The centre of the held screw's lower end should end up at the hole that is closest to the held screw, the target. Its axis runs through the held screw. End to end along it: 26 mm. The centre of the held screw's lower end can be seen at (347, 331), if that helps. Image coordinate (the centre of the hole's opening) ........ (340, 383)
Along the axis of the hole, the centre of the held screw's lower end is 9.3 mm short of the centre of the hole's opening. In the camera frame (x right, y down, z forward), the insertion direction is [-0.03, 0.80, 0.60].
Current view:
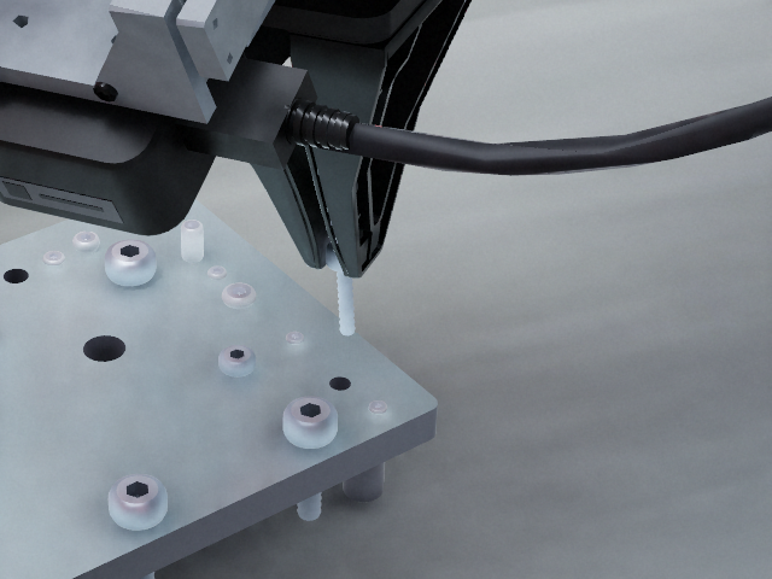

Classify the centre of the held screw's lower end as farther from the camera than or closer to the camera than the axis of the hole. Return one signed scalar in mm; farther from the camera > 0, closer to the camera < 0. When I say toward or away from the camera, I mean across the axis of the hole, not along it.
8

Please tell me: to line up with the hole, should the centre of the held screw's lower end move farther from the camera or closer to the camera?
Closer

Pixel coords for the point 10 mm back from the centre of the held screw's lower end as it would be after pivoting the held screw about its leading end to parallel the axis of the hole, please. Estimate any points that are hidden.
(348, 297)

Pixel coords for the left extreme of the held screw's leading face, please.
(339, 332)

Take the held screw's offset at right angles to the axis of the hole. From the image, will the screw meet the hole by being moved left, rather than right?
Yes

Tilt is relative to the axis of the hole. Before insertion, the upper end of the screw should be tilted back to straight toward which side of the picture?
Right

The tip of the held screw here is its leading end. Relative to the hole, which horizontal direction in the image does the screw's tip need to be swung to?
Left

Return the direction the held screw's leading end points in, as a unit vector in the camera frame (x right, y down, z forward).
[0.03, 0.82, 0.57]

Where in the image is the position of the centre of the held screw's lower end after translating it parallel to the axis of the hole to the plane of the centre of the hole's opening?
(346, 363)

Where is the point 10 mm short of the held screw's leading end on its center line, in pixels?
(345, 296)

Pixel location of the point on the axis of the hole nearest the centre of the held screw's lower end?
(340, 351)

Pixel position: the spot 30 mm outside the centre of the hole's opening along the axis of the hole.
(342, 279)

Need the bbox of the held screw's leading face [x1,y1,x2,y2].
[339, 327, 355, 336]
